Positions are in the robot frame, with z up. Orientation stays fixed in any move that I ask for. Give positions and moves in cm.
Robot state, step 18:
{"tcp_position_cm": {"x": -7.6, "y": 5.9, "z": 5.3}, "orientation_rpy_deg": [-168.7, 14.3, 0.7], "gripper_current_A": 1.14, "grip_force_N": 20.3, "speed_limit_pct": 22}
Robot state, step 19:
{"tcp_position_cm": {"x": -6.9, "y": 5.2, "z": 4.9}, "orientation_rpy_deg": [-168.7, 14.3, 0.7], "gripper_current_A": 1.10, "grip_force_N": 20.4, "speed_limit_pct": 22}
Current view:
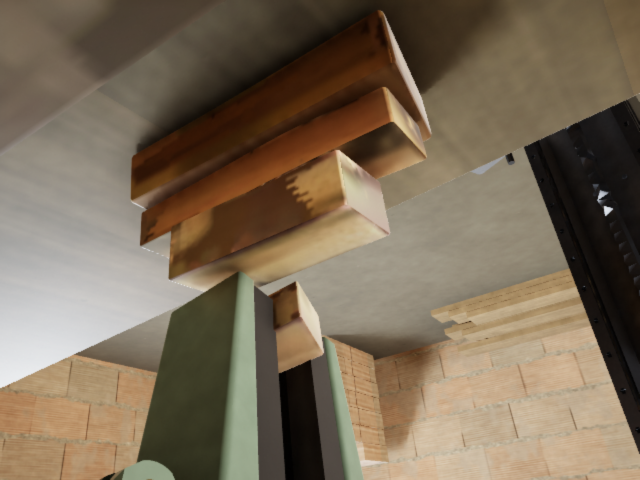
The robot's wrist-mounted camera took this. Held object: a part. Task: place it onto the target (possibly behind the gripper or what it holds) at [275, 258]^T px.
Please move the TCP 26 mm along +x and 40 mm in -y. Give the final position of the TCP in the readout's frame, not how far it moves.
{"x": -4.3, "y": 1.2, "z": 4.9}

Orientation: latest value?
[-168.7, 14.3, 0.7]

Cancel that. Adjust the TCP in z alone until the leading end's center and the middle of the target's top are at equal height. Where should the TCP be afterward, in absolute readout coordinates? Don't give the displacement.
{"x": -6.9, "y": 5.2, "z": 4.5}

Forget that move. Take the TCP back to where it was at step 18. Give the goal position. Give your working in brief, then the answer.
Now at {"x": -6.9, "y": 5.2, "z": 4.9}
Move by {"x": -0.7, "y": 0.7, "z": 0.4}
x: -6.9 - 0.7 = -7.6
y: 5.2 + 0.7 = 5.9
z: 4.9 + 0.4 = 5.3
Answer: {"x": -7.6, "y": 5.9, "z": 5.3}
